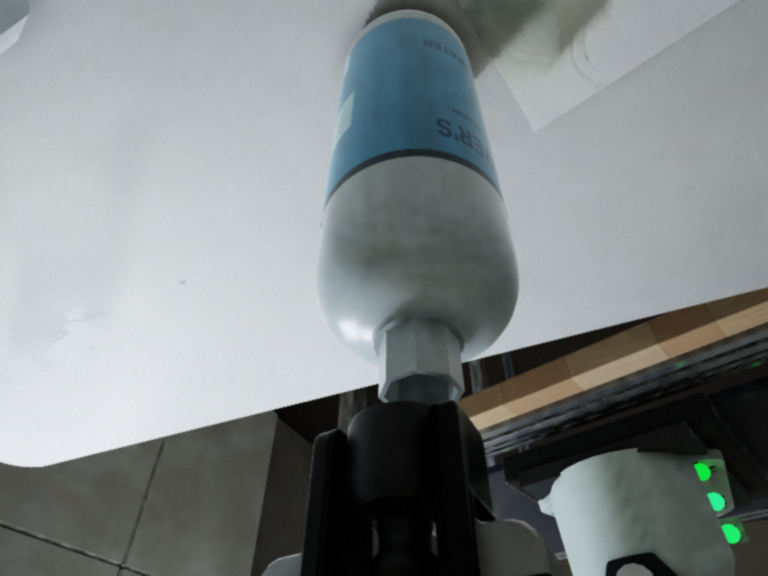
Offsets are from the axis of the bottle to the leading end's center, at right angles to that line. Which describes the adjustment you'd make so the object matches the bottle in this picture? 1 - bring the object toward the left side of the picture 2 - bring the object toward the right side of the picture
2

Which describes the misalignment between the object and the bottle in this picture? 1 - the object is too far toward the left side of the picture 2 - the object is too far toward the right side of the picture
1

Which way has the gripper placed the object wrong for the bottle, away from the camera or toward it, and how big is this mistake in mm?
Away from the camera, 4.0 mm.

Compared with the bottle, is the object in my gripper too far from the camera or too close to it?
It's too far from the camera.

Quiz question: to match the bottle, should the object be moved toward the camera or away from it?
Toward it
